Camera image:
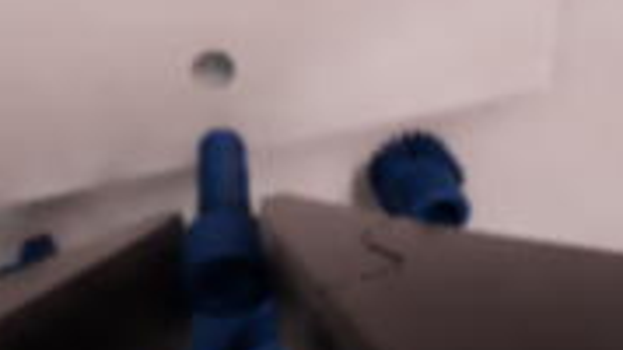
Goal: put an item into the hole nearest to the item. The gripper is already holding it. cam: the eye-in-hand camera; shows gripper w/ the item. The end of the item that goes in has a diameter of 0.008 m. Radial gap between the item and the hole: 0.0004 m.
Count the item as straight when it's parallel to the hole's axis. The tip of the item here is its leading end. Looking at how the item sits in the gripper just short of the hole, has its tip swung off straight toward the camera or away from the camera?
Its tip has swung 4° toward the camera.
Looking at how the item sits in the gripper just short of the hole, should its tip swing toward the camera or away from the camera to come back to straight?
Its tip should swing 4° away from the camera.
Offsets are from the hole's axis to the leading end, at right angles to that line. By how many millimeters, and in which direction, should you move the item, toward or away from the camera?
2 mm toward the camera
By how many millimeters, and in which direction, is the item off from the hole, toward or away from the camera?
2 mm away from the camera
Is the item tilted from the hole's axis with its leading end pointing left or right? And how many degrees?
4° right
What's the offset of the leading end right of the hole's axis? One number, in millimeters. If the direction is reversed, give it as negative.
-1
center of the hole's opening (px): [212, 71]
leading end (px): [221, 146]
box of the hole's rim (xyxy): [191, 51, 234, 90]
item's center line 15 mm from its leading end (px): [224, 212]
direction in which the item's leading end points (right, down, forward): [-0.07, -0.49, 0.87]
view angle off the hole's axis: 28°
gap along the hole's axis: 24 mm
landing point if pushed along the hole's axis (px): [211, 79]
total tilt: 6°
